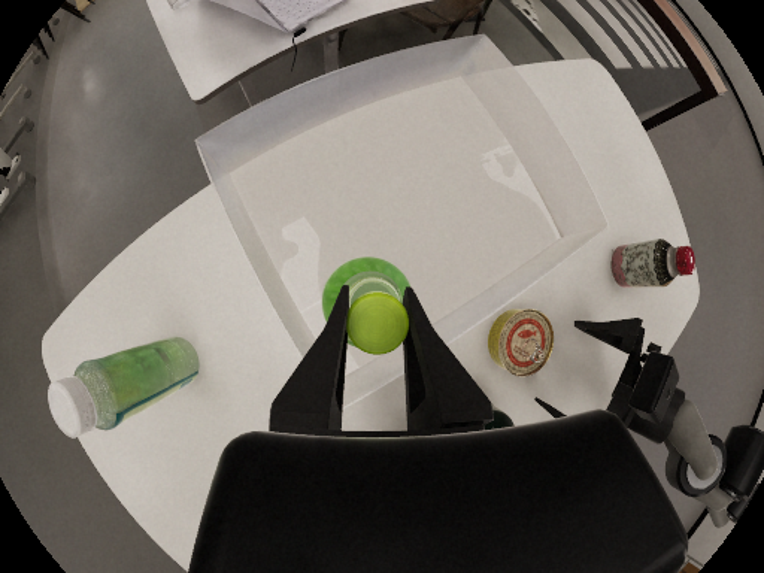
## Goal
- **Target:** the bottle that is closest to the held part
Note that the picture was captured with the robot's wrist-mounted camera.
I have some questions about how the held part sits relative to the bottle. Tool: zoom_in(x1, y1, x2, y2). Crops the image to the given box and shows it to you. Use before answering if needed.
zoom_in(310, 210, 460, 360)
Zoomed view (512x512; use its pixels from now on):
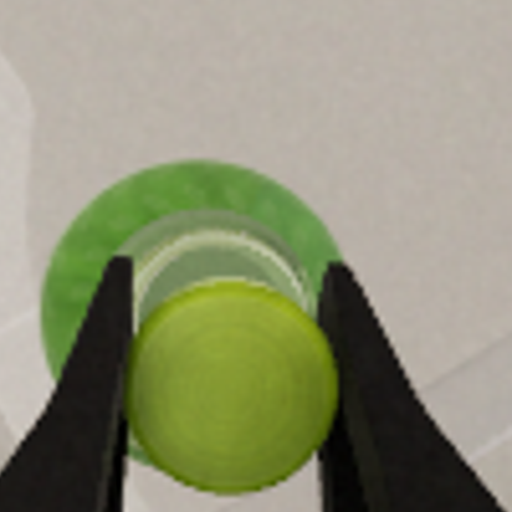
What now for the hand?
Swing the held part's back end 3.4° right, pivoting on its leading end. Shift the held part 7.3 mm toward the top of the picture. Then push it straight on.
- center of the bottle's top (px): (222, 329)
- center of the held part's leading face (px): (227, 380)
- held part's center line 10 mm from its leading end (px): (230, 390)
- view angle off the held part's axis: 7.5°
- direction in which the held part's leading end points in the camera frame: [-0.06, -0.01, 1.00]
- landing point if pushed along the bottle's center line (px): (225, 378)
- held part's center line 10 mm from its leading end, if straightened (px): (235, 388)
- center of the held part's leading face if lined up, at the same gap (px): (224, 330)
